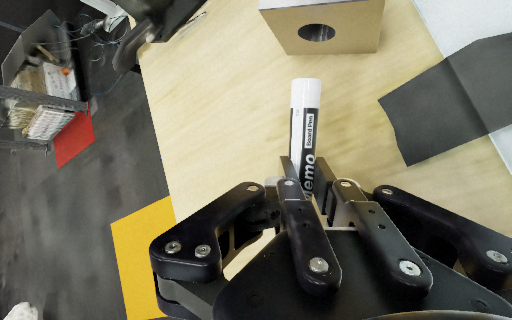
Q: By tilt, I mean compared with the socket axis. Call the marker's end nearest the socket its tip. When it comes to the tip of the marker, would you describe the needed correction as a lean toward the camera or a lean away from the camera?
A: Away
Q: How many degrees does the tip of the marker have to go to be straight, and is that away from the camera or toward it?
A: 6°, away from the camera
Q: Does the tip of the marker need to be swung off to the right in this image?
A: Yes.
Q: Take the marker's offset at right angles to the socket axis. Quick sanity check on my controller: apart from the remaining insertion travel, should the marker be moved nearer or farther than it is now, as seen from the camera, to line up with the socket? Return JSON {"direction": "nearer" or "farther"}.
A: {"direction": "nearer"}
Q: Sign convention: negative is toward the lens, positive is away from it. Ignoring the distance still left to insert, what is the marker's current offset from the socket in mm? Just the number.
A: 2.3
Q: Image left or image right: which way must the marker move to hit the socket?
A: Image right
